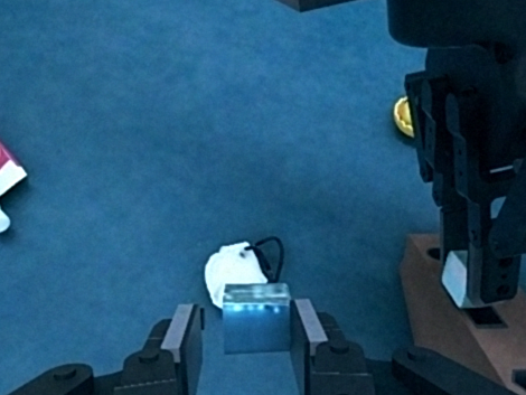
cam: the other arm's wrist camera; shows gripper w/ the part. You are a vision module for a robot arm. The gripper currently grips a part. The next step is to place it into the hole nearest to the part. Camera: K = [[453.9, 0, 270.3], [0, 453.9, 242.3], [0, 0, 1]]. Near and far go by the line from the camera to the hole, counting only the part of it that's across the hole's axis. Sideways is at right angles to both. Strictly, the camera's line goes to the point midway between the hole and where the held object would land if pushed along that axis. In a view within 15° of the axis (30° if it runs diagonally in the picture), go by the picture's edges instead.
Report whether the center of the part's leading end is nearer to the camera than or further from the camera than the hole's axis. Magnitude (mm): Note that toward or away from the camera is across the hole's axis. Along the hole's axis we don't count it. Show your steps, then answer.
Leading end at x=458, y=294, hole at x=476, y=305
Gap along the axis ≈ 3.6 mm
Pushed straight in, it lands at x=457, y=299
Its miss has a component of 0.9 px further from the camera
Scale that way ≈ 1.02 px/mm
Offset = 0.9 / 1.02 = 0.9 mm
Answer: further, 0.9 mm
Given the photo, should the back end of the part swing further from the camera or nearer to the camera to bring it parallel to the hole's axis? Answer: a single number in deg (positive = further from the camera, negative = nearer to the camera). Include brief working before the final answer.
If it were straight, the part would be seen about 57° from end-on
It's seen about 56° from end-on
Its back end leans 57 - 56 = 1° nearer to the camera, so its leading end points further from the camera
Answer: +1
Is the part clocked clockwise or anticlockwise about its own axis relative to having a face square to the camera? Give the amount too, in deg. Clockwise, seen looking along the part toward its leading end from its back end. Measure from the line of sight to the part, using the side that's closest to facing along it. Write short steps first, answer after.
Across its leading end, its midline runs from x=450, y=294 to x=467, y=293
Square to the camera, that would run from x=449, y=291 to x=468, y=296
So it's rolled about 31° anticlockwise
Answer: anticlockwise, 31 degrees
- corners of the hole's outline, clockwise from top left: x=452, y=288, x=476, y=288, x=503, y=323, x=476, y=324
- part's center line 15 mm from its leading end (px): x=464, y=271
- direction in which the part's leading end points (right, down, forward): [0.00, 0.86, 0.52]
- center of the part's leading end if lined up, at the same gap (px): x=478, y=299
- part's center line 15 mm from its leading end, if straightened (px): x=464, y=270
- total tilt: 2 degrees
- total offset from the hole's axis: 9.8 mm
